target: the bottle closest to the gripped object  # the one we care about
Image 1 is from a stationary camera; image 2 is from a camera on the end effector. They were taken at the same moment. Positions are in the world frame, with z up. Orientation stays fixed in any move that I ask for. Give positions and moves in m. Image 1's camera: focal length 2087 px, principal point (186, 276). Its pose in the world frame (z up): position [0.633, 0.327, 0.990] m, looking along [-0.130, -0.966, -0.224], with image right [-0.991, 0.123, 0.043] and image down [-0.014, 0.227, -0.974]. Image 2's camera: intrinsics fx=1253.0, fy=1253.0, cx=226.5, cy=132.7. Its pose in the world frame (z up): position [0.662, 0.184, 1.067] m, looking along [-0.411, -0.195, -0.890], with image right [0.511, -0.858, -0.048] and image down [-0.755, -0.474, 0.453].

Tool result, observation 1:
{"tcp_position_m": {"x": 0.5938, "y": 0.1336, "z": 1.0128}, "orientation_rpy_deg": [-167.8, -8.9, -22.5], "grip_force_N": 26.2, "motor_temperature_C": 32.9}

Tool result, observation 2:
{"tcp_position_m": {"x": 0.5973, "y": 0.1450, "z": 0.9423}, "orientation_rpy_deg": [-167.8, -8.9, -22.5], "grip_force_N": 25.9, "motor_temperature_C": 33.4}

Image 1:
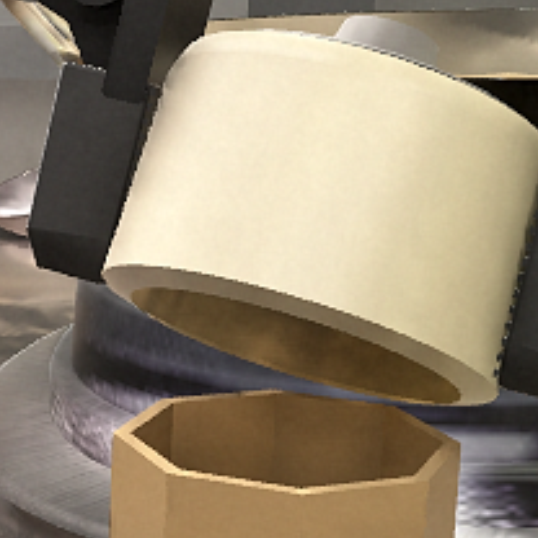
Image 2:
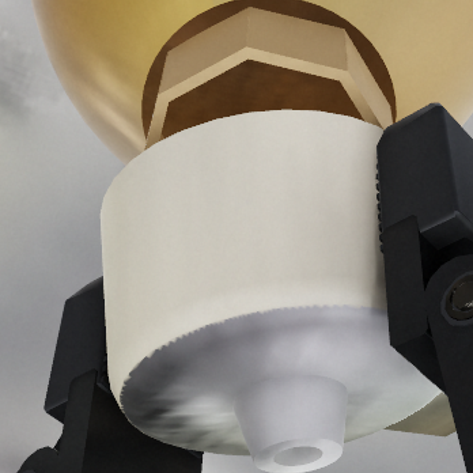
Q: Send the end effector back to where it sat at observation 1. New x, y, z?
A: {"x": 0.5938, "y": 0.1336, "z": 1.0128}
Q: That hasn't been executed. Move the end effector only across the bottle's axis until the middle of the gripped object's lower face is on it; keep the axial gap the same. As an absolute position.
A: {"x": 0.5974, "y": 0.1447, "z": 0.9423}
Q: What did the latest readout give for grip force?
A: 25.9 N
